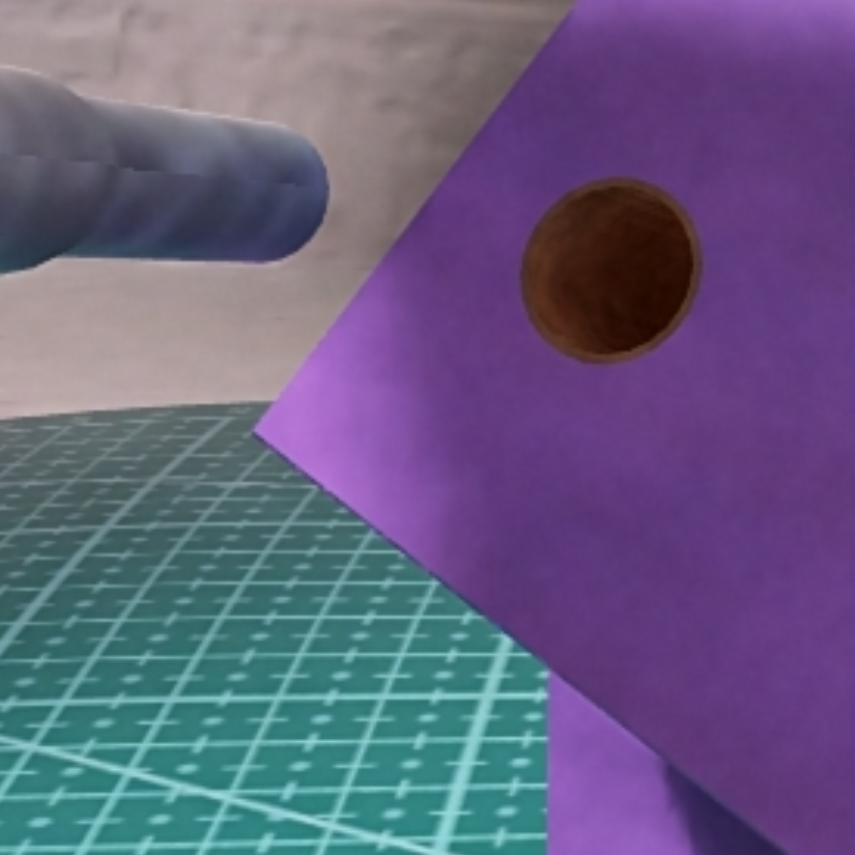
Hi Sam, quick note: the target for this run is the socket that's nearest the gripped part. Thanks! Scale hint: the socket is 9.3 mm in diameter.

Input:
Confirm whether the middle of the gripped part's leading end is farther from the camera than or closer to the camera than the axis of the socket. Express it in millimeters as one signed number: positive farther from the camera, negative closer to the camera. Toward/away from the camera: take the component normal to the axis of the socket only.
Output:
+3.9

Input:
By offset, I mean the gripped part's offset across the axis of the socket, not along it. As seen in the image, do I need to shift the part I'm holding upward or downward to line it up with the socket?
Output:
upward

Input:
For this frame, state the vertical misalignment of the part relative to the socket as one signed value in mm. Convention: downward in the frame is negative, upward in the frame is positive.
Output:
-1.4 mm

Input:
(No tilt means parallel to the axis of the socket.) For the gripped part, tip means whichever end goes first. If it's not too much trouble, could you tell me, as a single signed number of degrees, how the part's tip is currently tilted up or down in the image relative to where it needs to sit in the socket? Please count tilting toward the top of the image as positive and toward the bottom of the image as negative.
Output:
+7°

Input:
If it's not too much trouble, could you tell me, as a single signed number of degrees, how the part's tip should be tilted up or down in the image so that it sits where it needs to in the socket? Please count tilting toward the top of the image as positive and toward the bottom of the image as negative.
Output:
-7°

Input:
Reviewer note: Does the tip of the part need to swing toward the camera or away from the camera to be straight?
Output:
The tip needs to swing 2° toward the camera.

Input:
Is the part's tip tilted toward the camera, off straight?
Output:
No.

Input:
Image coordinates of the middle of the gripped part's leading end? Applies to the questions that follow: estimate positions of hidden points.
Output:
(275, 193)

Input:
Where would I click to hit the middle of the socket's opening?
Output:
(610, 270)

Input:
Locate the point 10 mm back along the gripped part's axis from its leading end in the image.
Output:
(128, 180)

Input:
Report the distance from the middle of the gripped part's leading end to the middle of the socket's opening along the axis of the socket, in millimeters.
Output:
23.9 mm

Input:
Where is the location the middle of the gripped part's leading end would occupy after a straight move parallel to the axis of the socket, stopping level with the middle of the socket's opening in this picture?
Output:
(538, 274)

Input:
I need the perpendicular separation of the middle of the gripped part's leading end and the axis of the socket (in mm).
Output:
4.1 mm
